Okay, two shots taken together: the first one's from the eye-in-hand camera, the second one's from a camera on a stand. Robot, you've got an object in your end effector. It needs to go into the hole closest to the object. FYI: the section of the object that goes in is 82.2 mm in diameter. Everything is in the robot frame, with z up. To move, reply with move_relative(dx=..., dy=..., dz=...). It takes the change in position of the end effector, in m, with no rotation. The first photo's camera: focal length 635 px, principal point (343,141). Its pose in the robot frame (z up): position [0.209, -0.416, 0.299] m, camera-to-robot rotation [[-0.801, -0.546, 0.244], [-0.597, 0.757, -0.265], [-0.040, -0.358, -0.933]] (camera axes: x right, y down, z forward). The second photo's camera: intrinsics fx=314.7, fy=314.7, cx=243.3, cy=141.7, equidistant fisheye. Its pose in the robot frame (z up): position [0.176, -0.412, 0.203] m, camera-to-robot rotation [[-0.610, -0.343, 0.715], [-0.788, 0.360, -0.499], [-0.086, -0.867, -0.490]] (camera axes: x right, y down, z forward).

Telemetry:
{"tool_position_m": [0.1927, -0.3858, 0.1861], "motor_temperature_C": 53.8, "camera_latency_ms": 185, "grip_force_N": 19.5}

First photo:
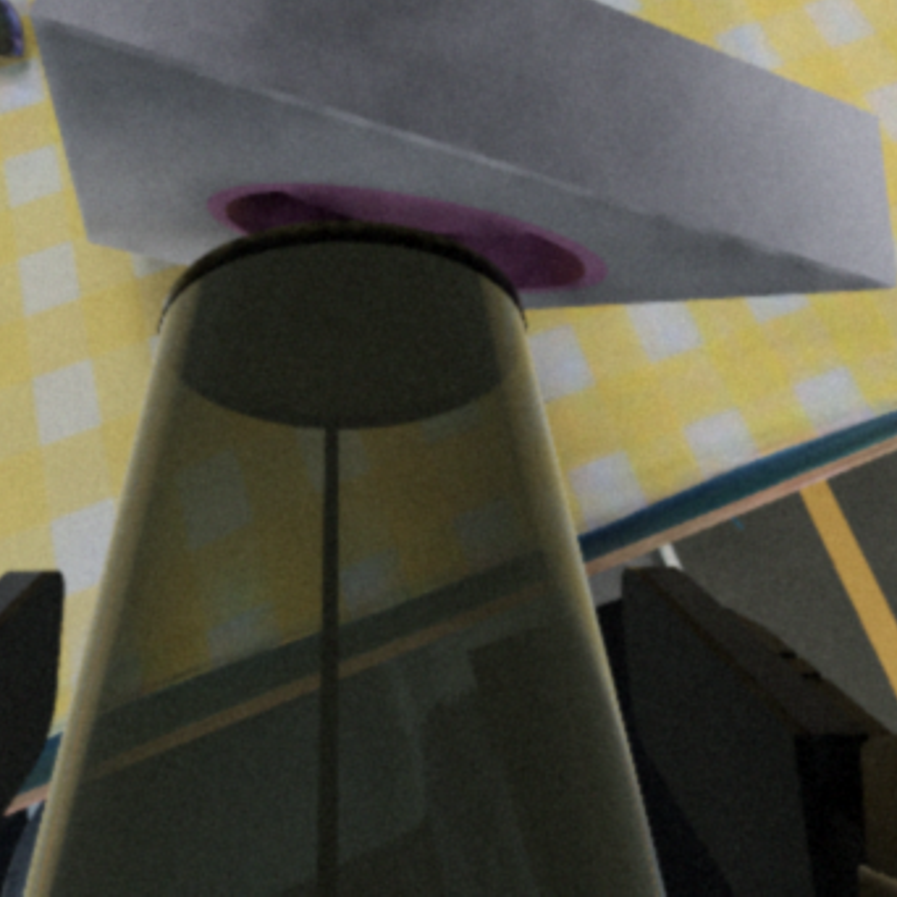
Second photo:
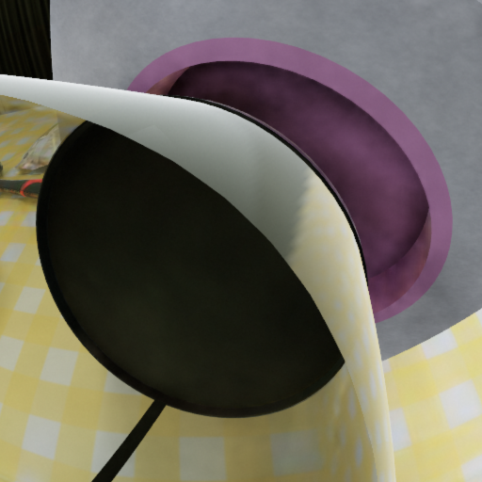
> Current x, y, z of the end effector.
[0.1927, -0.3858, 0.1861]
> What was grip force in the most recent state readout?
19.5 N
